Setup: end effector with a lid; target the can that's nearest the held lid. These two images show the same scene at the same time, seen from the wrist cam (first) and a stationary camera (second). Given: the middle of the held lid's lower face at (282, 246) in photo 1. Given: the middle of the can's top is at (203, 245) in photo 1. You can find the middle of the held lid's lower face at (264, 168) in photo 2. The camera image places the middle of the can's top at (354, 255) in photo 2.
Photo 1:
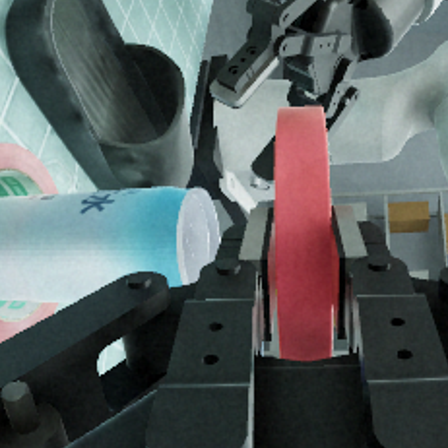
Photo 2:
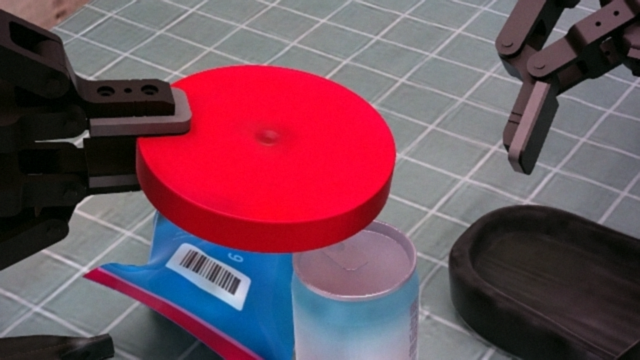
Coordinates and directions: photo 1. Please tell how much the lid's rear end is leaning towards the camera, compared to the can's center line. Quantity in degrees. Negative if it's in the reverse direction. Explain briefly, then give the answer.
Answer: If it were straight, the lid would be seen about 79° from end-on
It's seen about 88° from end-on
Its rear end leans 88 - 79 = 9° away from the camera, so its leading end points towards the camera
Answer: -9
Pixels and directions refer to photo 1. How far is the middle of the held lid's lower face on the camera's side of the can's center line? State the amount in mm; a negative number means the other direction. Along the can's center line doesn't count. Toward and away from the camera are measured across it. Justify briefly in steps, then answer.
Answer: Photo 1: leading end at (282, 246), can at (203, 245)
Photo 2: leading end at (264, 168), can at (354, 255)
Let g be the gap along the axis, d the offset away from photo 1's camera, and s the offset downward in photo 1
s ≈ 1.5 mm
In photo 1 it looks 27.6 mm out along the axis: 0.94 g + 0.33 d = 27.6
In photo 2 it looks -33.5 mm across the axis (right is positive): 0.99 d - 0.16 s = -33.5
Solving: g = 41.2 mm, d = -33.6 mm
Answer: +33.6
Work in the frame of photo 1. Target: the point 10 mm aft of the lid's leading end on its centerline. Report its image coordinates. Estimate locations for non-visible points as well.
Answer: (311, 246)
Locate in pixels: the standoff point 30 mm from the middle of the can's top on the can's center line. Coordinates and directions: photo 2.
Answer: (353, 195)
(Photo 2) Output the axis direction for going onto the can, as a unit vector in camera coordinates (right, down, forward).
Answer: [0.03, 0.80, 0.59]
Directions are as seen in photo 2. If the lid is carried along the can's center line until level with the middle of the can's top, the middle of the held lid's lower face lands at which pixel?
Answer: (270, 251)
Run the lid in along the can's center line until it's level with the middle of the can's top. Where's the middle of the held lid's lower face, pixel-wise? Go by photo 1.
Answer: (173, 249)
